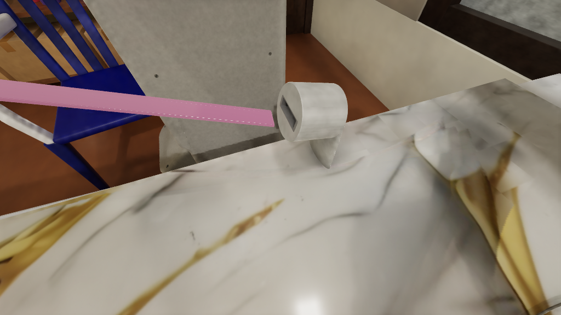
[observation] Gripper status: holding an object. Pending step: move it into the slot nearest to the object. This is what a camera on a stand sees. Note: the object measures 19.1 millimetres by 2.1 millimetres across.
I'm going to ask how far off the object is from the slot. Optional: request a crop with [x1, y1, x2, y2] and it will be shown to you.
[170, 30, 350, 210]
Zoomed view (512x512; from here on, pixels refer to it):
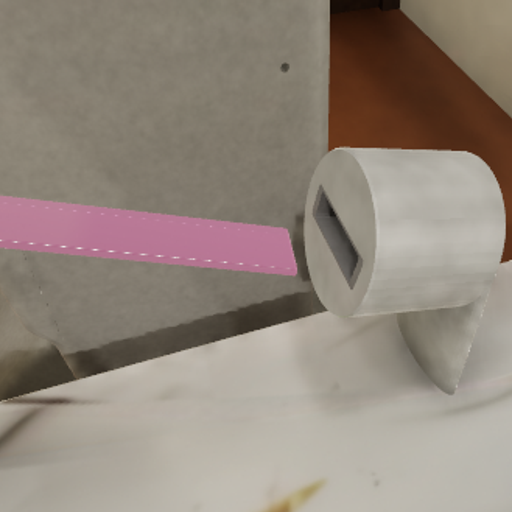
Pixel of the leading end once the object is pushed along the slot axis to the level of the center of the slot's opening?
[324, 249]
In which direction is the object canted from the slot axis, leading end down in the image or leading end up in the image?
down
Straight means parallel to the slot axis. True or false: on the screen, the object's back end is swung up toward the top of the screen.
True
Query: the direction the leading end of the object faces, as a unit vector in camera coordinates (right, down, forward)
[0.97, 0.06, 0.24]
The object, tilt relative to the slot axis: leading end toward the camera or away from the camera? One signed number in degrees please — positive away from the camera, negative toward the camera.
-11
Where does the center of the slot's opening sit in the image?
[335, 235]
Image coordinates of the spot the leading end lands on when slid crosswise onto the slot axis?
[302, 236]
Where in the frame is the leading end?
[292, 251]
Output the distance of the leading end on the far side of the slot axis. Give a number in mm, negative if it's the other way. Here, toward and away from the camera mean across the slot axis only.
7
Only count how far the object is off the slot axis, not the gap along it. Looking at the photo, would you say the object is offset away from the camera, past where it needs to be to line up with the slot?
Yes
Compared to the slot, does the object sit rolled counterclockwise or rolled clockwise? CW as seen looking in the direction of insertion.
counterclockwise
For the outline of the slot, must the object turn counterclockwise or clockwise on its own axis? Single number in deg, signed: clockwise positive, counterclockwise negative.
8
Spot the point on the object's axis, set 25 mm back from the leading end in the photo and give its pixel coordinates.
[191, 240]
